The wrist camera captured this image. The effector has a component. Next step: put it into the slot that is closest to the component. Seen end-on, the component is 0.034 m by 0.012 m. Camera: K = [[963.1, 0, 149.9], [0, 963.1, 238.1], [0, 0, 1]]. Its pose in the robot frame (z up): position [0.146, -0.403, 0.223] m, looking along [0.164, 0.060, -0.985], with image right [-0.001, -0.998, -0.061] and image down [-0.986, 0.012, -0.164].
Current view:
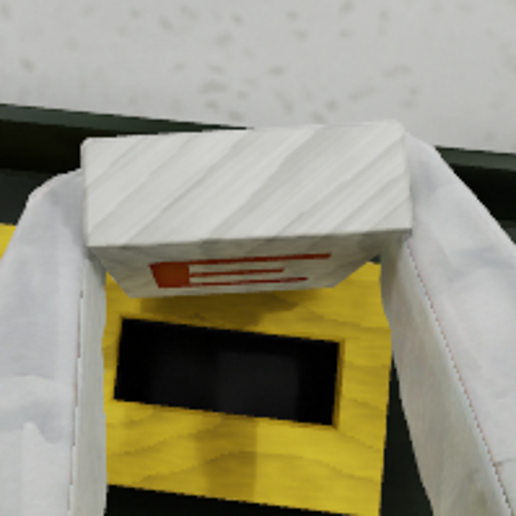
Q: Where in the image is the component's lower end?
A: (229, 256)

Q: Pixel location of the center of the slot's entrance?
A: (225, 370)

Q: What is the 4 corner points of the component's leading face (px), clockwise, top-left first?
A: (122, 225), (332, 213), (338, 287), (125, 298)

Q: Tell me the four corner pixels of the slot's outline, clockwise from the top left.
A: (120, 314), (343, 339), (335, 429), (109, 402)

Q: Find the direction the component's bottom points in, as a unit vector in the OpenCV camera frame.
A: [0.05, 0.15, 0.99]

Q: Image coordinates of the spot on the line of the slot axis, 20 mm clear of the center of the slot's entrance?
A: (228, 366)

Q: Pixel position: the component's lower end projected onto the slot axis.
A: (226, 370)

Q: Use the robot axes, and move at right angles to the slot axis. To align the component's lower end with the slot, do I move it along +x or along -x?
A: -x

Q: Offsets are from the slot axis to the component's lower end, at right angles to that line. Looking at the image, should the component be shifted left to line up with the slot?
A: Yes

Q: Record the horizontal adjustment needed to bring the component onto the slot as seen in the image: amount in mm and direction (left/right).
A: 1 mm left

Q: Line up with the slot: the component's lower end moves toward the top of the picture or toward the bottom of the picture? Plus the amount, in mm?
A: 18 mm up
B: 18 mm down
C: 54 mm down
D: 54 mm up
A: B

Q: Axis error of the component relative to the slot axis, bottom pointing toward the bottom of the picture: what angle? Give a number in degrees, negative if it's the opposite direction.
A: -1

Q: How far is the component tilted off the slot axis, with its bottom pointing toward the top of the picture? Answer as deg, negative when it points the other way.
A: 1

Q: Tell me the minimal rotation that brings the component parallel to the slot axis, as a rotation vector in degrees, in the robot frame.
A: [-1, 1, 0]

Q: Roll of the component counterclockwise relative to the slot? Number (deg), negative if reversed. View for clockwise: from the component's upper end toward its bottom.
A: 9

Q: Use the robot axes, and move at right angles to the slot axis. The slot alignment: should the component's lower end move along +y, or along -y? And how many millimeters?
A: +y, 1 mm

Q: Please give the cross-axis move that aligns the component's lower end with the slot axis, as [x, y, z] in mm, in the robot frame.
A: [-18.2, 0.7, 0.0]

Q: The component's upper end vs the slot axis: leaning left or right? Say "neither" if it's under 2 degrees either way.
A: neither

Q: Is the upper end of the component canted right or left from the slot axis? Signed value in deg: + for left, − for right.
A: -1

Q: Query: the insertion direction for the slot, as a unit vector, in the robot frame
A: [0.00, 0.00, -1.00]
